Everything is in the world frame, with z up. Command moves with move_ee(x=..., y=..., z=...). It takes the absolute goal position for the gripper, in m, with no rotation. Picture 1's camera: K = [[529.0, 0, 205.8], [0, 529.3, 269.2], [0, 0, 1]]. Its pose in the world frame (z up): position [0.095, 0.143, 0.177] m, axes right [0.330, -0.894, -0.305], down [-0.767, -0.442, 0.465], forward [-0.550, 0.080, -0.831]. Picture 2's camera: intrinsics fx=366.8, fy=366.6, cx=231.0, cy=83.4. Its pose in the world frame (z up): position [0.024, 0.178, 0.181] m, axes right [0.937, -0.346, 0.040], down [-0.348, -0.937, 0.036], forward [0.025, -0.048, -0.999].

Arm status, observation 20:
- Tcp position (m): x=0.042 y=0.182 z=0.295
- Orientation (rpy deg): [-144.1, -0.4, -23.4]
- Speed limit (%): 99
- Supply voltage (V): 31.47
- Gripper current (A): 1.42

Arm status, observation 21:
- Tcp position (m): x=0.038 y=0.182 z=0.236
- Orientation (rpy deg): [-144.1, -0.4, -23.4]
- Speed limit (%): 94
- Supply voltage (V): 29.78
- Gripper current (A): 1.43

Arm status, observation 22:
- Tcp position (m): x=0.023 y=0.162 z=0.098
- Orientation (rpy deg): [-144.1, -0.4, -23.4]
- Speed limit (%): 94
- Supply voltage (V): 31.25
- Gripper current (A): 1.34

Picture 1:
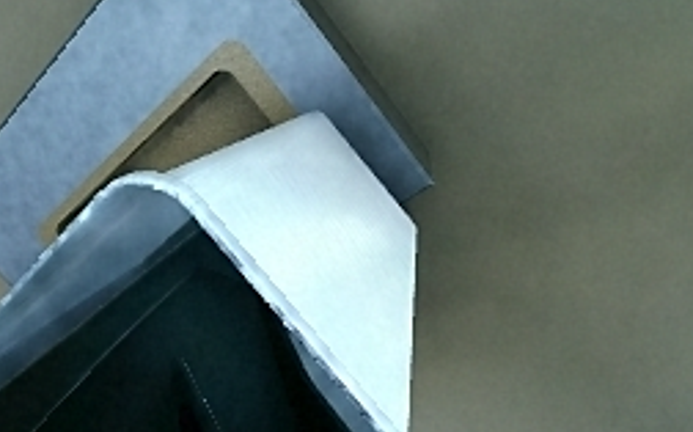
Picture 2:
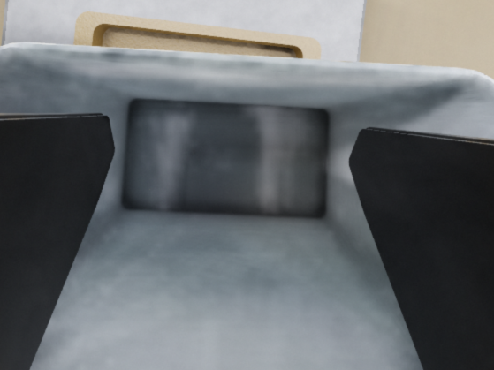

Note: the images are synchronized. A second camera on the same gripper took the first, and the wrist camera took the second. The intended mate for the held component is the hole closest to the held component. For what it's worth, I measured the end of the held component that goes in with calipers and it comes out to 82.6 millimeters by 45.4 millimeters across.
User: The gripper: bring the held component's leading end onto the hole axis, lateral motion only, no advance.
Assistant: move_ee(x=0.019, y=0.191, z=0.098)
